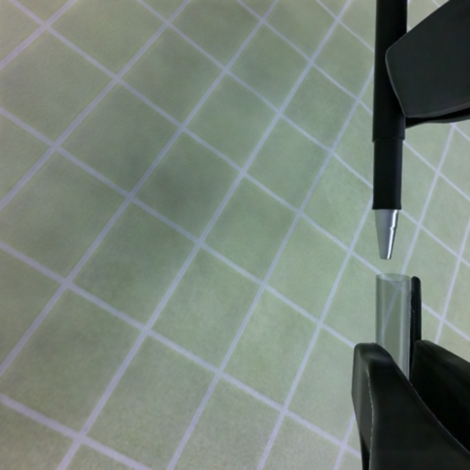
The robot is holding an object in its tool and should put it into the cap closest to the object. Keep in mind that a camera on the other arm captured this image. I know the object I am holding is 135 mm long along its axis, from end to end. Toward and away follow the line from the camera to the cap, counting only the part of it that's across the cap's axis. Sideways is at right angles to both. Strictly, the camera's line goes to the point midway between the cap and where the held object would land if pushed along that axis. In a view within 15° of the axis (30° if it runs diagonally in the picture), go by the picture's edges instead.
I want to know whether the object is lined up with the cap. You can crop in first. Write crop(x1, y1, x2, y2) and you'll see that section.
crop(320, 170, 470, 320)
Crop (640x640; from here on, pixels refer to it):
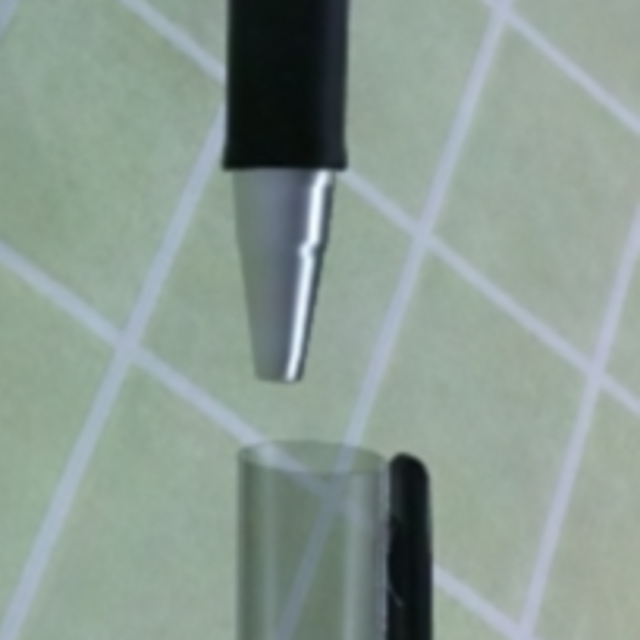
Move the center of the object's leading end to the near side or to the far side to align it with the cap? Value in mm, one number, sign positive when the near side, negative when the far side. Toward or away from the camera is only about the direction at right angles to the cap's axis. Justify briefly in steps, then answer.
Leading end at (278, 381), cap at (311, 456)
Gap along the axis ≈ 4.6 mm
Pushed straight in, it lands at (277, 442)
Its miss has a component of 12.5 px to the far side
Scale that way ≈ 3.22 px/mm
Offset = 12.5 / 3.22 = 3.9 mm
Final answer: 3.9
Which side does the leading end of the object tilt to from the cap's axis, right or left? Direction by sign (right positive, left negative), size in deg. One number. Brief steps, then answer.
Leading end at (278, 381)
20 mm back along its center line: (285, 107)
If it were straight, that would be at (282, 107)
The difference has a component of 2.7 px right
At about 15.08 px/mm, that's 2.7 / 15.08 = 0.2 mm
Its tail end leans asin(0.2 / 20) = 1° that way, so its leading end points left
Final answer: -1
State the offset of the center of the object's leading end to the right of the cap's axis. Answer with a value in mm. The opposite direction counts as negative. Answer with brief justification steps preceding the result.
Leading end at (278, 381), cap at (311, 456)
Gap along the axis ≈ 4.6 mm
Pushed straight in, it lands at (277, 442)
Its miss has a component of 34.0 px left
Scale that way ≈ 15.15 px/mm
Offset = 34.0 / 15.15 = 2.2 mm
Final answer: -2.2
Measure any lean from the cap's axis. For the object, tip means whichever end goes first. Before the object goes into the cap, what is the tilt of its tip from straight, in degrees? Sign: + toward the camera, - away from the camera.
+6°
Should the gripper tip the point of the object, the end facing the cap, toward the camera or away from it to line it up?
Away from it
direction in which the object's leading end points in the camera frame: [-0.01, 1.00, 0.03]
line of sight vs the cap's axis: 76 degrees
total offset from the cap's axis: 4.5 mm
